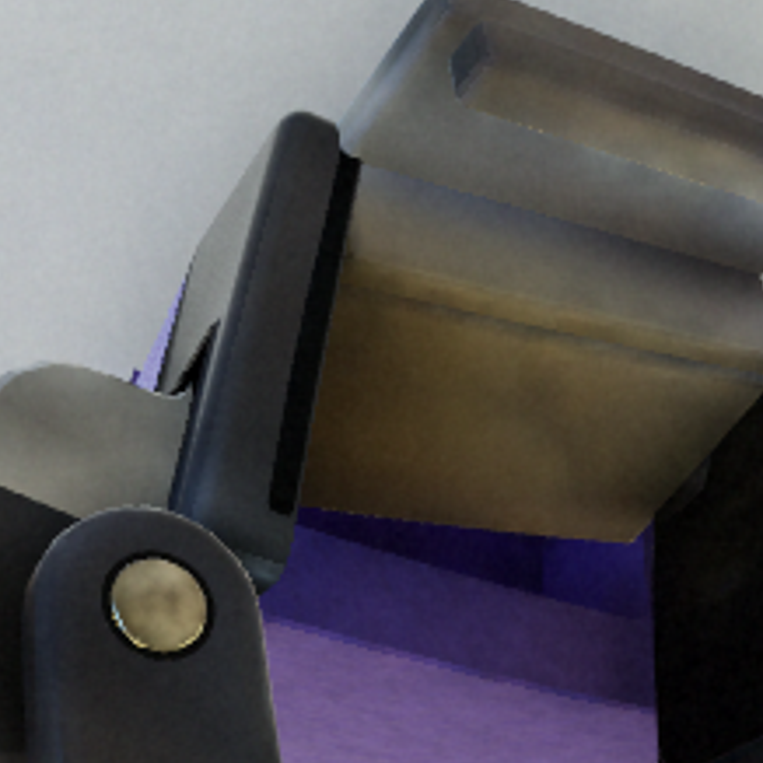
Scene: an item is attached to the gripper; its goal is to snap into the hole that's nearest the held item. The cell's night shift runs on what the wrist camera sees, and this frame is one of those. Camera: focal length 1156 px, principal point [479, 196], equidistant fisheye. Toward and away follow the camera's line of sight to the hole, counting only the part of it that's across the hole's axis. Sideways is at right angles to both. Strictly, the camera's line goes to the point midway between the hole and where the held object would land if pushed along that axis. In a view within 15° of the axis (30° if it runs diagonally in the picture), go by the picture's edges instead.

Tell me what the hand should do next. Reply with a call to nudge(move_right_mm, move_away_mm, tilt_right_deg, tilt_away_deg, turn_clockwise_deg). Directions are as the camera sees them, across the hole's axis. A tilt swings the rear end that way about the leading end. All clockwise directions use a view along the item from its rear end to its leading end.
nudge(5.5, 3.6, -5, 2, 12)
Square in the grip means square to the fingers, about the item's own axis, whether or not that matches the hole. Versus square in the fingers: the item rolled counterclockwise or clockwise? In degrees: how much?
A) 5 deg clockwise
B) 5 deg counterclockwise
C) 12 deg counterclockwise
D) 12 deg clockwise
C
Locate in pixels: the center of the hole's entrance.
[460, 484]
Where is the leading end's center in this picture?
[429, 433]
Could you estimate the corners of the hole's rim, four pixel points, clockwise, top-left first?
[270, 336], [637, 463], [647, 623], [236, 505]
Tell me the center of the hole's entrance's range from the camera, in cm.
11.7 cm
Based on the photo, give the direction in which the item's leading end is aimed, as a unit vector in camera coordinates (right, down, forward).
[-0.51, 0.59, 0.63]
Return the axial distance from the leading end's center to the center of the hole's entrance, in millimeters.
7
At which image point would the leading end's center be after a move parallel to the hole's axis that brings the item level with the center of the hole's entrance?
[400, 468]
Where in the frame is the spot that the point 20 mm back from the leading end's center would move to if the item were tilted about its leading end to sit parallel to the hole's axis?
[535, 307]
